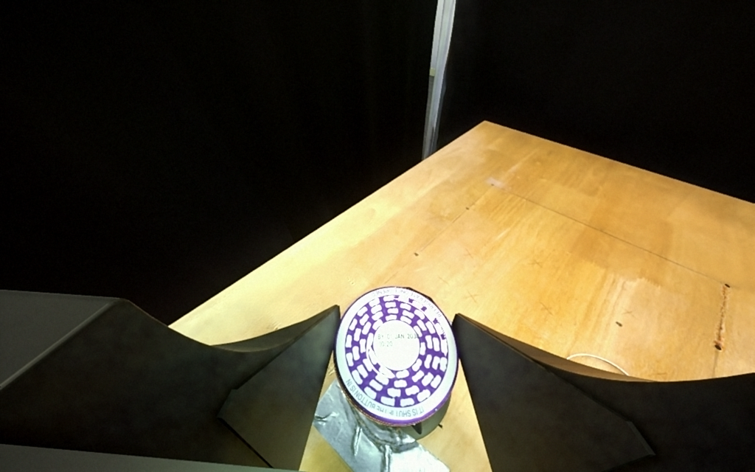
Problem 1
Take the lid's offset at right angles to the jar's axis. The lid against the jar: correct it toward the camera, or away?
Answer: away
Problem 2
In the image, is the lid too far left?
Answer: Yes
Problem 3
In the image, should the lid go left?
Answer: No
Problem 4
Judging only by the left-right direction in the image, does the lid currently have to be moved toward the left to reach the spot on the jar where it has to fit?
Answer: No
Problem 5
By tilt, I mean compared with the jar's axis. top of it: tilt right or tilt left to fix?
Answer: left
